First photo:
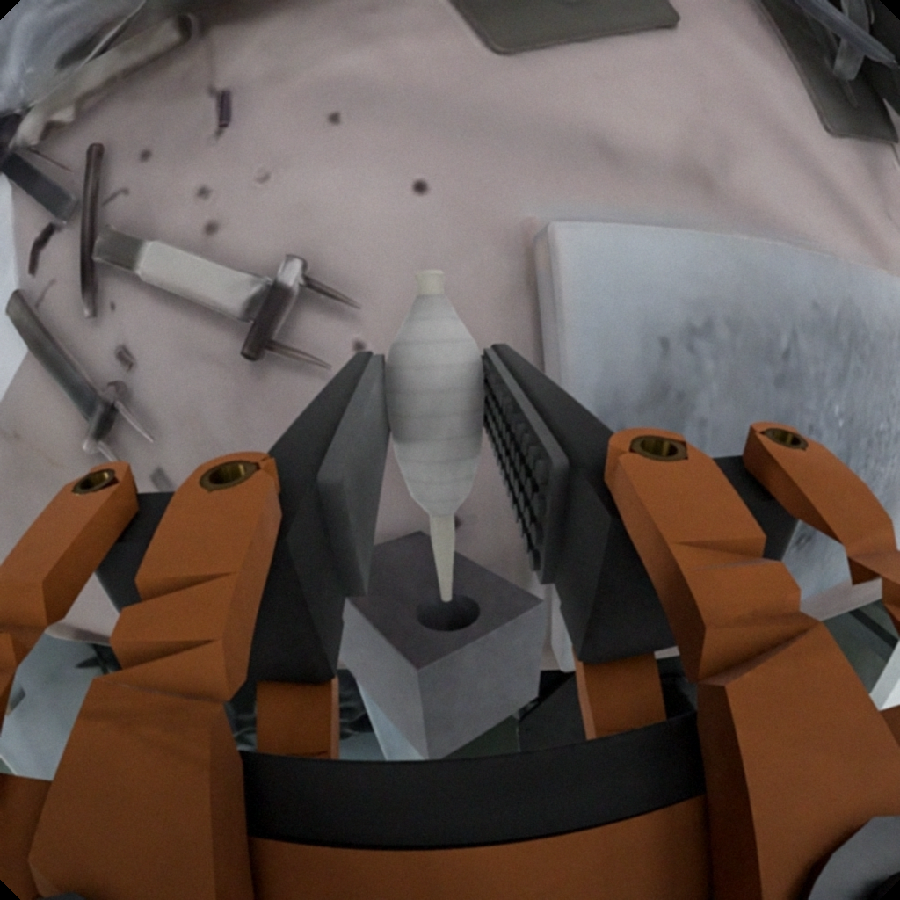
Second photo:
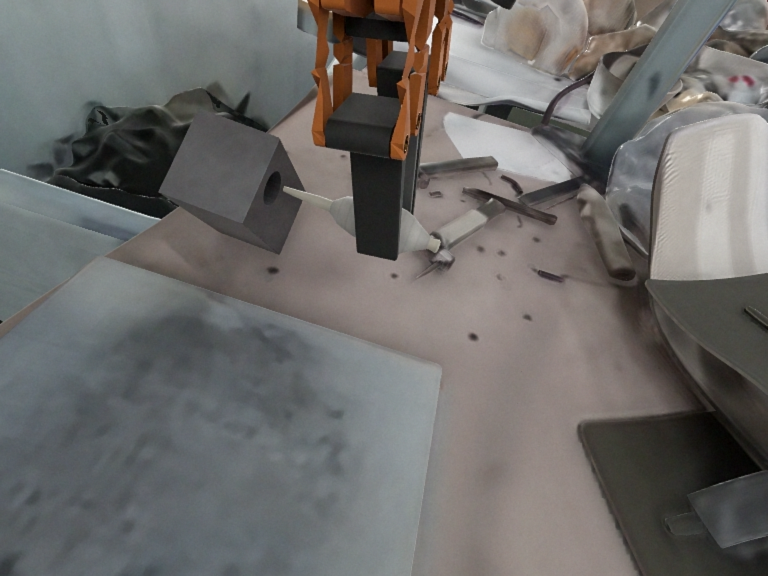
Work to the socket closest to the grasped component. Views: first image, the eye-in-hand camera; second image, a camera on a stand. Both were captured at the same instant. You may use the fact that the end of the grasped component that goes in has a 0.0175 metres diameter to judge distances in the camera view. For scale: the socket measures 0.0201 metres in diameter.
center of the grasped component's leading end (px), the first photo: (446, 598)
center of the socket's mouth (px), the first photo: (447, 611)
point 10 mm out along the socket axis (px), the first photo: (446, 584)
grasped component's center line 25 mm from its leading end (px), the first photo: (442, 522)
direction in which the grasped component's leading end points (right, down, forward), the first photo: [0.04, 0.97, 0.25]
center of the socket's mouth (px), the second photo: (272, 189)
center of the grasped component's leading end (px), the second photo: (284, 188)
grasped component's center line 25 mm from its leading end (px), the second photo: (326, 204)
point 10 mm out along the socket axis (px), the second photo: (289, 195)
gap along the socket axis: 7 mm
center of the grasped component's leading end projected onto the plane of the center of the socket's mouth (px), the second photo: (272, 184)
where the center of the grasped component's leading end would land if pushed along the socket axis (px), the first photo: (447, 617)

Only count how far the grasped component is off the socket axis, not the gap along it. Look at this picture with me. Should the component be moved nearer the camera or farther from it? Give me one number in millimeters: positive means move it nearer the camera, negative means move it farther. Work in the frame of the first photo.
-3 mm

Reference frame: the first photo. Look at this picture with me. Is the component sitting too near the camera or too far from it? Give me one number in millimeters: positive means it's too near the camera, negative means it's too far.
+3 mm

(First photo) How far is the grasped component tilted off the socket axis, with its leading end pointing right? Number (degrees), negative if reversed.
0
